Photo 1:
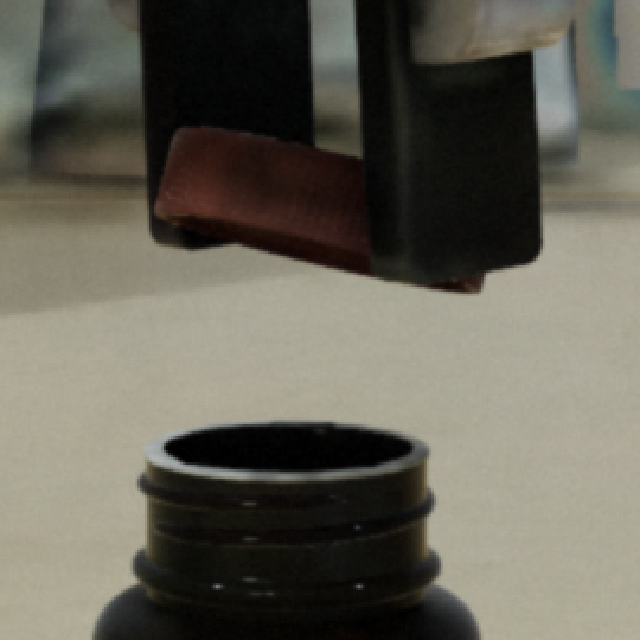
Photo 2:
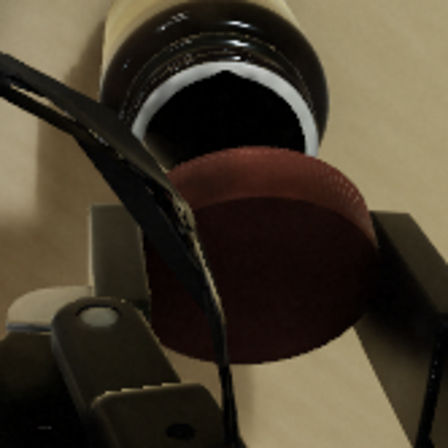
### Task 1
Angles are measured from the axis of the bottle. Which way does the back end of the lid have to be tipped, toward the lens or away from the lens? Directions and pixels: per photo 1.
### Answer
Toward the lens
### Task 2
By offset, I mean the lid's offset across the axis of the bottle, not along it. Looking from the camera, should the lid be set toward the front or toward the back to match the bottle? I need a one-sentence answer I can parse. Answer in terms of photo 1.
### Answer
It should be set toward the front.
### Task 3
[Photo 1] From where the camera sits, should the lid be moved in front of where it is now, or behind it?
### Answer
in front
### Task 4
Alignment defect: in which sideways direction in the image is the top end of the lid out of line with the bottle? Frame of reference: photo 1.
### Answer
Right
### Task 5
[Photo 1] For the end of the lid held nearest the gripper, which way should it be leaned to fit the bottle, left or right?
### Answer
left
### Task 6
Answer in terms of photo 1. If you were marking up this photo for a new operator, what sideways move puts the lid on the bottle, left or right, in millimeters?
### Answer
Left, 3.7 mm
